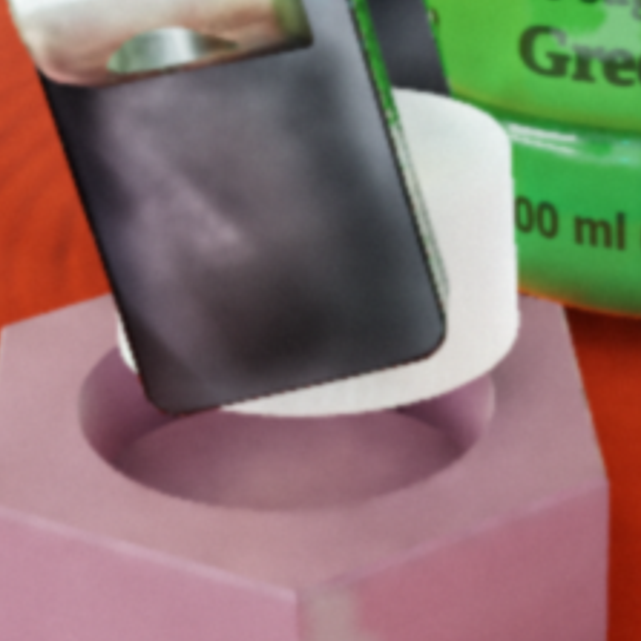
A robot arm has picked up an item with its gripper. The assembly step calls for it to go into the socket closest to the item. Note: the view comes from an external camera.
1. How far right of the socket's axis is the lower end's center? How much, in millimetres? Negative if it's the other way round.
3
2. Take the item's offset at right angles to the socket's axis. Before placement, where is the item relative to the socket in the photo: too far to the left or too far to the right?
It's too far to the right.
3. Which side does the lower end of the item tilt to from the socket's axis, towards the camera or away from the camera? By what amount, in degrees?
7° towards
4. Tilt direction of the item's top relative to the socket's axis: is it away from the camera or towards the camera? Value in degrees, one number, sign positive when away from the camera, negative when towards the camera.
7
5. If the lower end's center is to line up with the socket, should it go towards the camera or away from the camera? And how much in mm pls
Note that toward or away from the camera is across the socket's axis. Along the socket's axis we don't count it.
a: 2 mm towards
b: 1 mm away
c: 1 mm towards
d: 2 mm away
c
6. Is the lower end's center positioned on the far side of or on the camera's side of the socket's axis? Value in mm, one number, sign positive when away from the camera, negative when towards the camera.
1
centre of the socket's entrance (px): (284, 395)
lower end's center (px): (318, 340)
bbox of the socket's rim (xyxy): [77, 296, 494, 510]
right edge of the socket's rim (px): (494, 388)
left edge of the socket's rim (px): (77, 402)
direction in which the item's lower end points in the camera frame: [0.07, 0.96, 0.28]
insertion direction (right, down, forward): [0.06, 0.92, 0.40]
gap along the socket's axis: 4 mm
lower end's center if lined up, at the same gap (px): (282, 346)
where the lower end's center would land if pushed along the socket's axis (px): (320, 389)
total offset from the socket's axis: 3 mm
